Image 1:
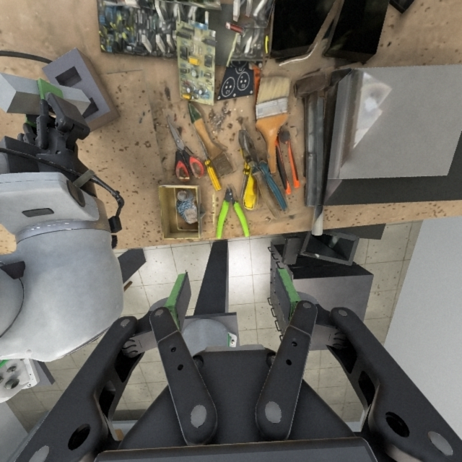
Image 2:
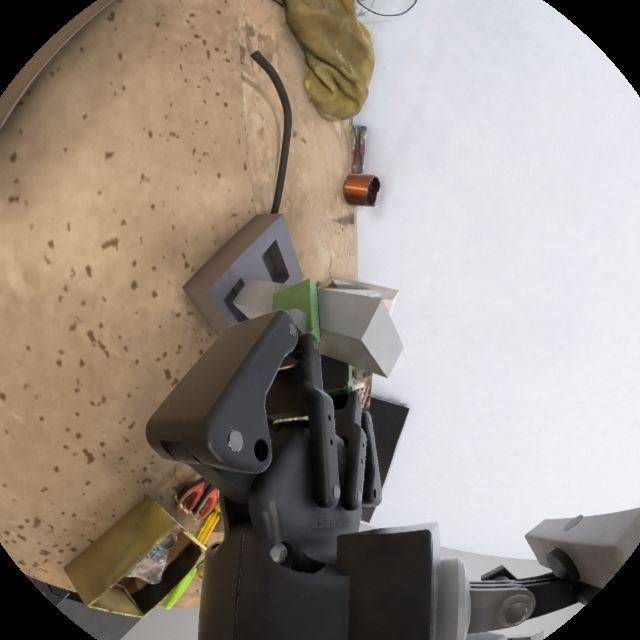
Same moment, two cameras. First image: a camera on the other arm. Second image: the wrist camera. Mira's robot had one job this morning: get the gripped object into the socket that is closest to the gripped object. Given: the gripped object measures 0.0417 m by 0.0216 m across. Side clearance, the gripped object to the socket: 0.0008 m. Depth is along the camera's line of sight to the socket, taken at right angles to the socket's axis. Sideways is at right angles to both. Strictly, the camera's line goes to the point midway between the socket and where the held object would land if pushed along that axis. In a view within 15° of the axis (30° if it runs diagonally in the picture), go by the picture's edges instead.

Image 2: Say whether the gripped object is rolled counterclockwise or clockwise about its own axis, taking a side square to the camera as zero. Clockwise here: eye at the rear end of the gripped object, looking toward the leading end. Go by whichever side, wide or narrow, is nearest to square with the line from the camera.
Clockwise
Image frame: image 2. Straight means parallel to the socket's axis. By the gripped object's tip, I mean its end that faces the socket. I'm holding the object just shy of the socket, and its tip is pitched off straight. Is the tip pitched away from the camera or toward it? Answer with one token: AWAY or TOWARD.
AWAY
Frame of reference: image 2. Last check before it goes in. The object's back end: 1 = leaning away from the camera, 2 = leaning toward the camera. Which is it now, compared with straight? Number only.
2
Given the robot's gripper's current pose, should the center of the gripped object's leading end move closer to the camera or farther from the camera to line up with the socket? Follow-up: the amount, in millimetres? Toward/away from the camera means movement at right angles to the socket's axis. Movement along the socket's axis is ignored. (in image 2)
2.9 mm closer
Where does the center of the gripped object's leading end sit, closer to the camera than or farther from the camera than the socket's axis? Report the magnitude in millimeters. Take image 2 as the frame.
2.9 mm farther
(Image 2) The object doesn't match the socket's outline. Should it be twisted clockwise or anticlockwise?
clockwise
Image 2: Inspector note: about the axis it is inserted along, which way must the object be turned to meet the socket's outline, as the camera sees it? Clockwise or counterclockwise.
clockwise
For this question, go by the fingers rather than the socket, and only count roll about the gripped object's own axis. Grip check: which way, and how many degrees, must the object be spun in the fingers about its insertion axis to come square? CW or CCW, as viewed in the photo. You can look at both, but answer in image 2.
CW 3°
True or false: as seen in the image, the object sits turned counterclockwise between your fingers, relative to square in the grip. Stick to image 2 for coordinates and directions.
True
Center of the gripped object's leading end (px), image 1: (80, 104)
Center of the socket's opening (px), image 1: (86, 109)
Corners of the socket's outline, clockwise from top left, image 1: (73, 107), (92, 97), (99, 110), (80, 120)
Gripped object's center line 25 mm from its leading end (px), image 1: (67, 102)
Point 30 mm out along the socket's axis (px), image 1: (71, 102)
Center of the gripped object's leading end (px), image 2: (257, 308)
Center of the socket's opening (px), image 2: (243, 307)
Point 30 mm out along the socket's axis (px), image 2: (273, 315)
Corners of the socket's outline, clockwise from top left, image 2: (241, 277), (261, 315), (246, 336), (222, 298)
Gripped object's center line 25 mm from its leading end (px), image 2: (276, 313)
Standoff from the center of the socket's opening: 11.1 mm
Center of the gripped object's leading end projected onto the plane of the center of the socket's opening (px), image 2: (246, 305)
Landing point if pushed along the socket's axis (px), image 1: (85, 106)
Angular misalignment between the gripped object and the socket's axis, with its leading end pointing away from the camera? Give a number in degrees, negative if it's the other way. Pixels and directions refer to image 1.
-1
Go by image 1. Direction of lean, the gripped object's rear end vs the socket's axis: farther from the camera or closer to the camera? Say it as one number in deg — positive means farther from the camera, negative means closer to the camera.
+1
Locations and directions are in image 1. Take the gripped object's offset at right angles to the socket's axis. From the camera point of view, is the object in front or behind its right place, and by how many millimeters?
Behind, 2.0 mm
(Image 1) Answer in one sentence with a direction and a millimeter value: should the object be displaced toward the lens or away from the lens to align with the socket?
It should be displaced 2.0 mm toward the lens.
